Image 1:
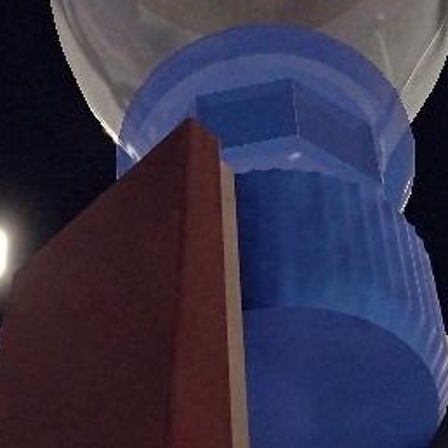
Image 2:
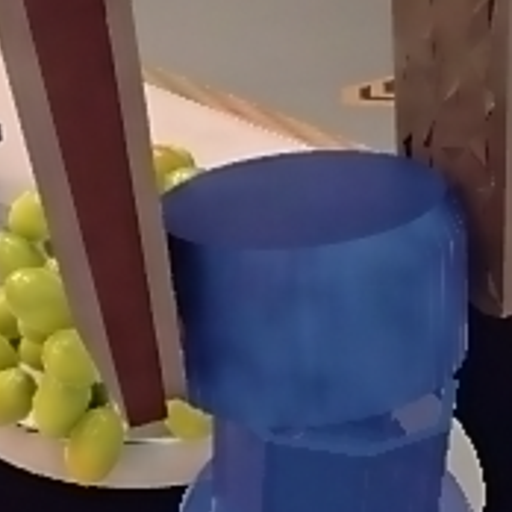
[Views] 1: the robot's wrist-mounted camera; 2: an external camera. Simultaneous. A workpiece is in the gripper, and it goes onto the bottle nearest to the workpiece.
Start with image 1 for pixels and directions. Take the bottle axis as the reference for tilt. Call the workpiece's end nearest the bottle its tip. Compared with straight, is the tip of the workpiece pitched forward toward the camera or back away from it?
The tip is pitched forward toward the camera.
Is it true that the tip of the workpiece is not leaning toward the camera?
No
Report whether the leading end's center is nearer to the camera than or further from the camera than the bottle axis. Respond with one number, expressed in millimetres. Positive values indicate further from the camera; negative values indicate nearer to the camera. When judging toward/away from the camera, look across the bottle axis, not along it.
3
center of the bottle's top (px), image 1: [270, 249]
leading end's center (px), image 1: [273, 295]
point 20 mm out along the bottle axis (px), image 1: [278, 377]
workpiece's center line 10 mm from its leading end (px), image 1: [278, 370]
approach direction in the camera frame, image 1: [-0.03, -0.54, 0.84]
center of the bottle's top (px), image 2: [338, 387]
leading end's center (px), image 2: [313, 349]
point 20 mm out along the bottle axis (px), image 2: [353, 198]
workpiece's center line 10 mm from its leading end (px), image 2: [304, 255]
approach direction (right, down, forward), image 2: [-0.05, 0.84, 0.54]
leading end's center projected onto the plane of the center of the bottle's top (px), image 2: [311, 381]
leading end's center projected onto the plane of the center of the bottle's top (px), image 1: [272, 274]
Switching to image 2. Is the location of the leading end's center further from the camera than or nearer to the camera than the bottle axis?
further
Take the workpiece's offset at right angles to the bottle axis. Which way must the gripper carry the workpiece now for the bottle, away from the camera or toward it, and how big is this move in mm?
Toward the camera, 1 mm.
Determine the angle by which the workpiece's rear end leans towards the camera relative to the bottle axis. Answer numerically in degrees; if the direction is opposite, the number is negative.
-2
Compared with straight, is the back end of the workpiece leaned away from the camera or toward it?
Away from the camera
